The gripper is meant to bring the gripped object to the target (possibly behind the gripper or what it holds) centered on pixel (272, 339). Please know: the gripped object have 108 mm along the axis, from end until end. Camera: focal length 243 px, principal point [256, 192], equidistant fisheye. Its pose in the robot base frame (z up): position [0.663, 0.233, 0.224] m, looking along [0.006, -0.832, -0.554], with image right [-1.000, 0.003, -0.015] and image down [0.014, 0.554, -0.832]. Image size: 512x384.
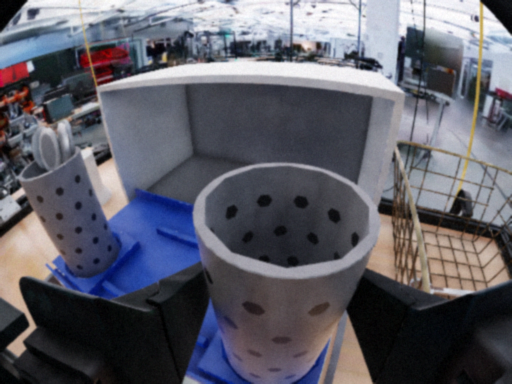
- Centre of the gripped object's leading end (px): [272, 344]
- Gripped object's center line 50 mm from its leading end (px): [277, 304]
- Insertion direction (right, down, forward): [0.02, 0.83, 0.55]
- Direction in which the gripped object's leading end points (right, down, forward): [0.00, 0.85, 0.53]
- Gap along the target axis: 2.6 mm
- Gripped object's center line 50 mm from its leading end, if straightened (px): [276, 307]
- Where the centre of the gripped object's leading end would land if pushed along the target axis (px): [272, 345]

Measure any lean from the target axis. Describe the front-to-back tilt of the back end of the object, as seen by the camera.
Leaning away from the camera

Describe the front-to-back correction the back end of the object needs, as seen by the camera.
Leaning toward the camera

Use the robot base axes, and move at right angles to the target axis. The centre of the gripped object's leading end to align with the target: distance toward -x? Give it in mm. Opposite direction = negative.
0.6

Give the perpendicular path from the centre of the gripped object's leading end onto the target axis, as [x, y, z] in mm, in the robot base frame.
[-0.6, -4.2, 0.0]

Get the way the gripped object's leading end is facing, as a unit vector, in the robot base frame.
[0.01, 0.03, -1.00]

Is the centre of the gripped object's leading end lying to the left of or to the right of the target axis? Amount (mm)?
0.0 mm

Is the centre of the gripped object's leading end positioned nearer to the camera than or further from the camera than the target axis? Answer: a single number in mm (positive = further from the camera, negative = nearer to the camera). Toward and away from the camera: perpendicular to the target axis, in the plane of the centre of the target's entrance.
-4.2
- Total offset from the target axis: 4.2 mm
